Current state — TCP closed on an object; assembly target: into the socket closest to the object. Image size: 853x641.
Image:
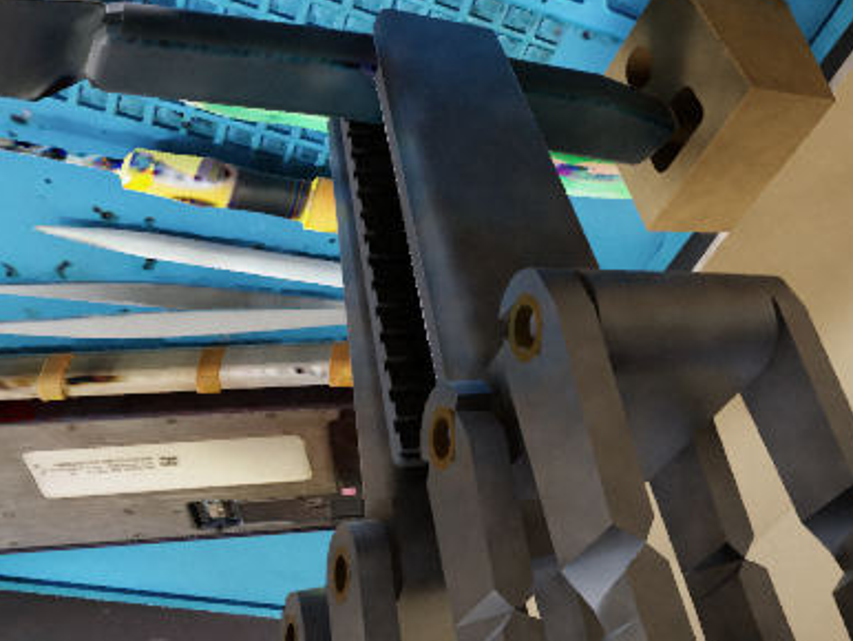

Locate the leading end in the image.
[664, 129]
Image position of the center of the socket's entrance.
[673, 129]
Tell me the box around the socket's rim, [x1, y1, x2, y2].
[645, 85, 703, 173]
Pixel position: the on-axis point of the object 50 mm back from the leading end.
[437, 92]
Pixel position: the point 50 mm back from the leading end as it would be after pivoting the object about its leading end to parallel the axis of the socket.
[439, 106]
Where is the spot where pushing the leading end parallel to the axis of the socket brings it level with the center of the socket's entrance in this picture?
[667, 130]
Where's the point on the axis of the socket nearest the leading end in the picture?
[670, 129]
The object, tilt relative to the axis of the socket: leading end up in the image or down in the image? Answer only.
down
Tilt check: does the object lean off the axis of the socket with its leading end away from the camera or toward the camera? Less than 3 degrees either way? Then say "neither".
neither
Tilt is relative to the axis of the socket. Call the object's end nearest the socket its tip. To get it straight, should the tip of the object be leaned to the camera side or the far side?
Lean it 2.0° to the far side.
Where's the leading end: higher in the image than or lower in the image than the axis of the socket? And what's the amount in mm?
0 mm
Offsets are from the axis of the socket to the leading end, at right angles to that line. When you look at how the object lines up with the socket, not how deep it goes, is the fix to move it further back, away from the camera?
No
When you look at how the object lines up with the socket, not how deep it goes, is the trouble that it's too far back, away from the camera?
Yes
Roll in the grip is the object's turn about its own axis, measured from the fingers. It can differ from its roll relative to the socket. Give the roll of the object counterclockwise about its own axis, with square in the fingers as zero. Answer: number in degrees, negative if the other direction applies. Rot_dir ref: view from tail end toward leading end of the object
-1.5
